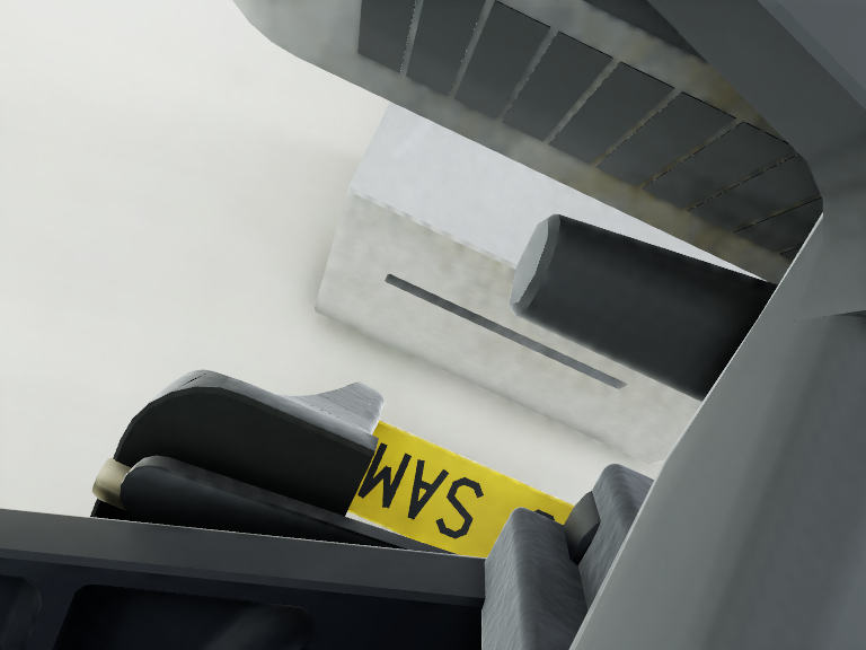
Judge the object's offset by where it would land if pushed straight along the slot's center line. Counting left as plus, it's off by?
-7 mm

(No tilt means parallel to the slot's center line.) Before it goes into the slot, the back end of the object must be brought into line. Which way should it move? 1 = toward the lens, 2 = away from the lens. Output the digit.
1

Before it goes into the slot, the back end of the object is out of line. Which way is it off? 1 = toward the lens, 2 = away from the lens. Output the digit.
2

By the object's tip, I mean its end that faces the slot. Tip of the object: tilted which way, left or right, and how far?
2° to the right

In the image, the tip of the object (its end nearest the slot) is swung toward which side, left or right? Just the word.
right
